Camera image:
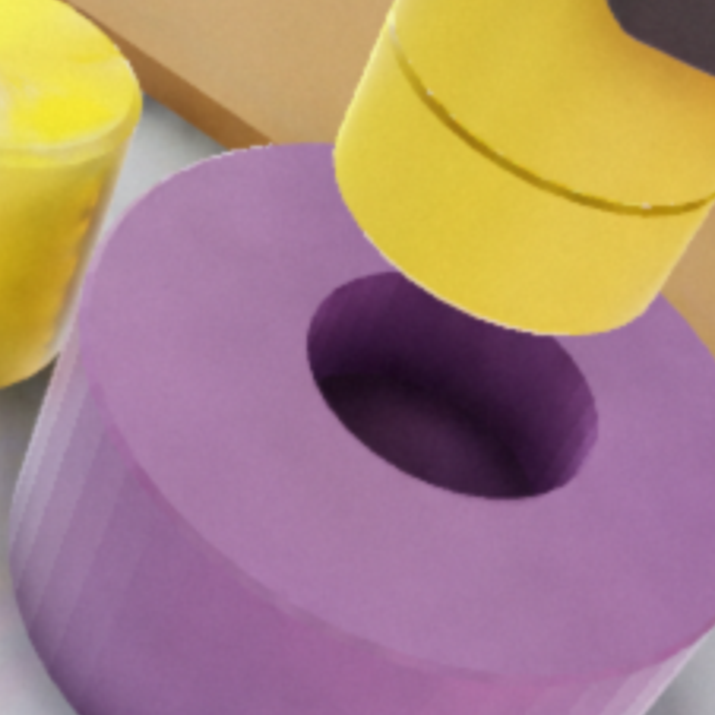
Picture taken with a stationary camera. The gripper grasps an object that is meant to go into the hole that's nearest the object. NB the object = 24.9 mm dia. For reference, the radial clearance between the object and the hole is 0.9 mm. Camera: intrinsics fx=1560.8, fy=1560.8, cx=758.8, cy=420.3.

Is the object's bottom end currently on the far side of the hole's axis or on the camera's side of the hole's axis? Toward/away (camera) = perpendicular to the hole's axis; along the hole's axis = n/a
camera's side
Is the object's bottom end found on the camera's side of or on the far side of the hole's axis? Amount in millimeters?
11 mm to the camera's side
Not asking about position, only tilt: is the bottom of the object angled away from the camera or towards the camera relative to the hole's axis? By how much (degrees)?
1.0 degrees away
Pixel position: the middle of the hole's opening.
[458, 380]
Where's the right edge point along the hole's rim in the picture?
[594, 452]
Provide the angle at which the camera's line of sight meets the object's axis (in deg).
54.3
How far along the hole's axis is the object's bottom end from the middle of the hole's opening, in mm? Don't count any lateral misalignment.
25 mm
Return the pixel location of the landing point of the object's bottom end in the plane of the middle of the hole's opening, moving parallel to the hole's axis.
[383, 435]
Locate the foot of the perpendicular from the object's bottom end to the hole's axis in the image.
[576, 170]
